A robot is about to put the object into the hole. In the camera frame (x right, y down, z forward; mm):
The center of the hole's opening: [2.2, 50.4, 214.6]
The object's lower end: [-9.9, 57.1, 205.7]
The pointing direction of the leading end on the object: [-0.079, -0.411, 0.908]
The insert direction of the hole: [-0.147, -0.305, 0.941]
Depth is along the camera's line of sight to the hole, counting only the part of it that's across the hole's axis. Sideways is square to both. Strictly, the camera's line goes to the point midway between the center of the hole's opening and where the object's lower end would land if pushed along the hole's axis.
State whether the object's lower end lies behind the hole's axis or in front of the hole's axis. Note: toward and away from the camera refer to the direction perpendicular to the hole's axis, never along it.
behind

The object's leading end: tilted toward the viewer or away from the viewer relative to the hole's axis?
toward

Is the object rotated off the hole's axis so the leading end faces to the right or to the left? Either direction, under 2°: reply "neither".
right

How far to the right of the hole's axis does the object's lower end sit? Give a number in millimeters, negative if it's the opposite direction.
-14
